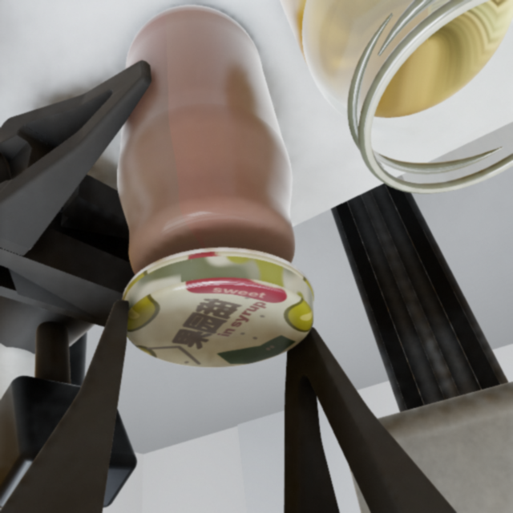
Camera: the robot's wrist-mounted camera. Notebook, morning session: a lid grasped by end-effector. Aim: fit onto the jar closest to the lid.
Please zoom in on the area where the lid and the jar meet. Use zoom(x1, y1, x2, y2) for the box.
zoom(50, 170, 330, 450)
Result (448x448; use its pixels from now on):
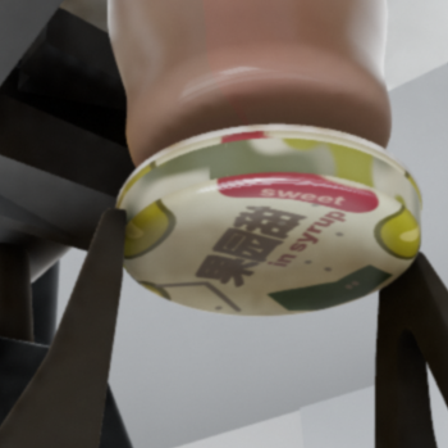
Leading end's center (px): (272, 214)
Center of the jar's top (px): (264, 155)
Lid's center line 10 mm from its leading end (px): (273, 260)
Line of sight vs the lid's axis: 59°
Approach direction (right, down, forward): [-0.14, -0.79, 0.60]
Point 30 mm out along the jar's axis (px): (279, 295)
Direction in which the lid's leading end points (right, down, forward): [-0.07, -0.80, 0.60]
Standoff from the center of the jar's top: 10.3 mm
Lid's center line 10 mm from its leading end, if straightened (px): (277, 260)
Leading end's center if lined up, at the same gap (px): (269, 198)
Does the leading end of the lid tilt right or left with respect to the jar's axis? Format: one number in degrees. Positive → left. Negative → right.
-4
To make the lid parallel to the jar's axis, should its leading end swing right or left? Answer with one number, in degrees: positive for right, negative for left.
-4
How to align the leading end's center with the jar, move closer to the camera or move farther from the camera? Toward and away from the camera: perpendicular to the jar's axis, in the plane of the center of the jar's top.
Closer
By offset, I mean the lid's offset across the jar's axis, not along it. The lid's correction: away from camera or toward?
Toward the camera.
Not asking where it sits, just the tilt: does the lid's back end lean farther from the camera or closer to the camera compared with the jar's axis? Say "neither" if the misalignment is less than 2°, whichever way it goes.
neither
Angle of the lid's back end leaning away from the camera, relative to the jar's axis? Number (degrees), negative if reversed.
1
